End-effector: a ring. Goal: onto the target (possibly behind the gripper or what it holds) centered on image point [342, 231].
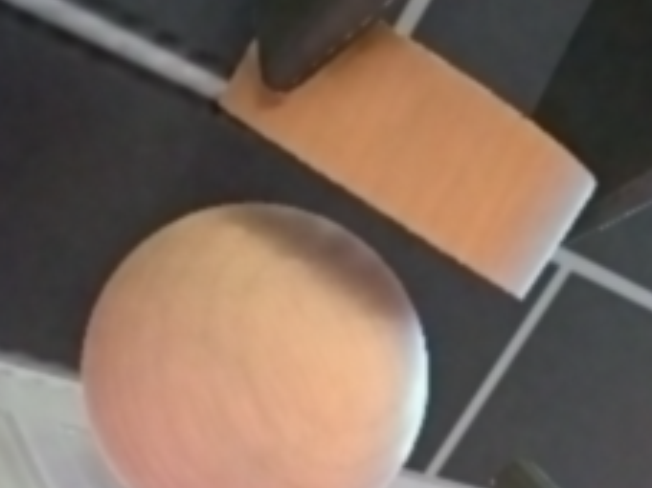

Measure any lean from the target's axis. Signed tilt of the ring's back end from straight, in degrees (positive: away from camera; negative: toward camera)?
+7.8°
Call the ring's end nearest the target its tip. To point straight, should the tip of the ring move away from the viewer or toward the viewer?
away
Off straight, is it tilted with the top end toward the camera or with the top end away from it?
Top away
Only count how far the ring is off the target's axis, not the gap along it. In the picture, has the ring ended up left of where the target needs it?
No
